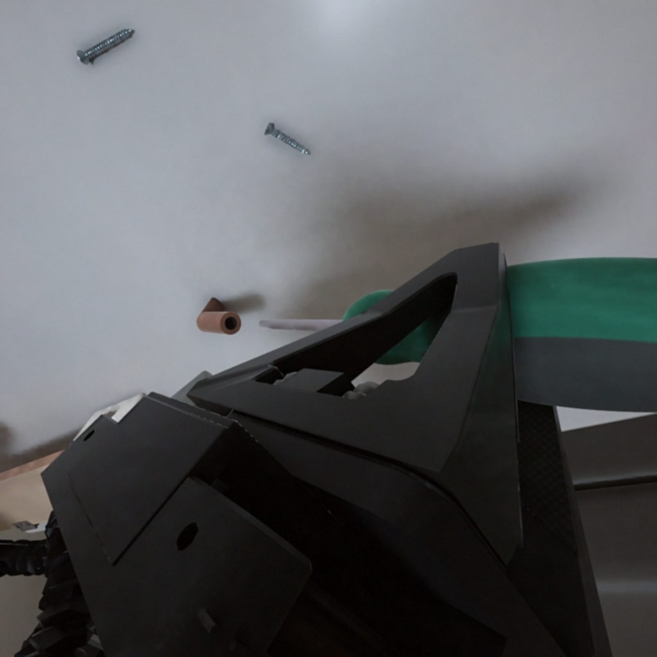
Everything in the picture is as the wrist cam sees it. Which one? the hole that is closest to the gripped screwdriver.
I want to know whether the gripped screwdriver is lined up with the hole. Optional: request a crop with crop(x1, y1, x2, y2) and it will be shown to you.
crop(190, 280, 300, 390)
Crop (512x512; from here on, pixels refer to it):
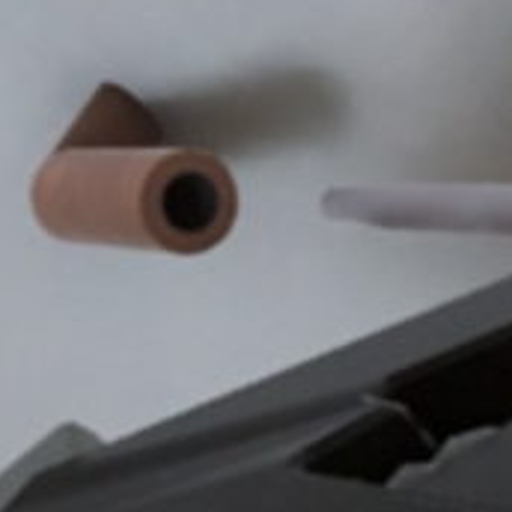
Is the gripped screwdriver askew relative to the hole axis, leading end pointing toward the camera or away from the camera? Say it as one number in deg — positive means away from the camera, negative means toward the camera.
0
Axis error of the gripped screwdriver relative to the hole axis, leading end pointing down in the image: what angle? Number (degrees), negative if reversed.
+1
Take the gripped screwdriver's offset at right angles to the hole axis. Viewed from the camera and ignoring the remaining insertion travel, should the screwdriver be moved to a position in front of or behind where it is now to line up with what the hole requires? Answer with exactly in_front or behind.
behind
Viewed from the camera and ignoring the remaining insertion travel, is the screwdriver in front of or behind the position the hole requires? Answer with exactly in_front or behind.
in_front
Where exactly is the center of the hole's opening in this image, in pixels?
(190, 202)
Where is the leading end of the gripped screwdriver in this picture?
(322, 204)
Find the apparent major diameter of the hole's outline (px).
61 px
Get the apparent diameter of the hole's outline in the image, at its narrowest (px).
56 px
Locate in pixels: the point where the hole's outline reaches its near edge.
(161, 201)
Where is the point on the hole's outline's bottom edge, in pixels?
(188, 232)
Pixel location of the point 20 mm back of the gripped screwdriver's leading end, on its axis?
(415, 206)
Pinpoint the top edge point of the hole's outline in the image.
(191, 172)
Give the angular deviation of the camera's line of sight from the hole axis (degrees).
25°
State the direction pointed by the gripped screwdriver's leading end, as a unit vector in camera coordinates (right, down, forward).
[-0.63, -0.02, 0.78]
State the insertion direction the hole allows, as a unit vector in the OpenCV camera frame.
[-0.62, -0.03, 0.78]
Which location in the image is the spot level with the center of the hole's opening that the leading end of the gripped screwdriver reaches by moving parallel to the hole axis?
(163, 196)
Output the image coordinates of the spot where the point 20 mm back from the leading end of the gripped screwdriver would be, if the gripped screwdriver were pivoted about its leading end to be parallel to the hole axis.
(414, 209)
